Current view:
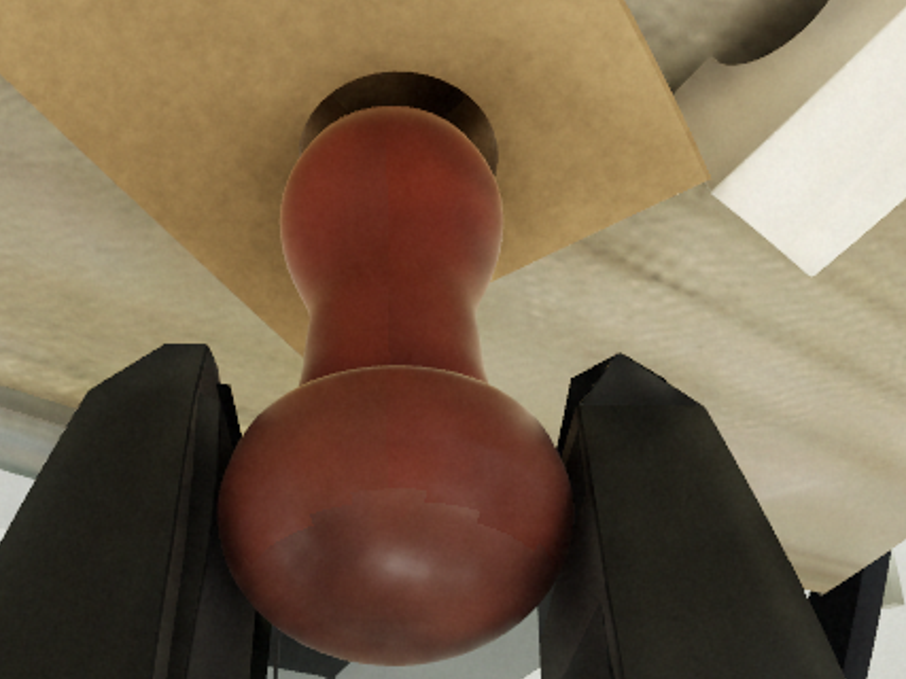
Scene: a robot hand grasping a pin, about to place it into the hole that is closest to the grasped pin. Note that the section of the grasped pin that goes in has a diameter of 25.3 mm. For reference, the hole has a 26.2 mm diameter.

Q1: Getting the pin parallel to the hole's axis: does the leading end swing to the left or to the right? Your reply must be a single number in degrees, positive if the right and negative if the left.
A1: 1
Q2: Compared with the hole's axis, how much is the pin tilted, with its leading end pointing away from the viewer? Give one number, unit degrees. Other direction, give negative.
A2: 1
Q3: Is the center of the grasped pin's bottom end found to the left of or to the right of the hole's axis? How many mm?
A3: 0.8 mm left
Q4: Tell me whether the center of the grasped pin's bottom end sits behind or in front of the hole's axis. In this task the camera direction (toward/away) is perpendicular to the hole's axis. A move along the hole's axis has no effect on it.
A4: In front
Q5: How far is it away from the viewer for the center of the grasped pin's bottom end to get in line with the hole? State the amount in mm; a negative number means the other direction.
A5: 1.7
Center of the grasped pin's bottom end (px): (391, 187)
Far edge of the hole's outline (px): (396, 239)
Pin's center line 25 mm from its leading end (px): (392, 327)
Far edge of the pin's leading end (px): (390, 263)
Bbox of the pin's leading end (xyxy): [294, 101, 487, 263]
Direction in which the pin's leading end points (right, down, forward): [-0.02, -0.74, 0.67]
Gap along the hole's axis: 9.1 mm
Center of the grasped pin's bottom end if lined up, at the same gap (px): (397, 199)
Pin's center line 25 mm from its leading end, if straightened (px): (388, 329)
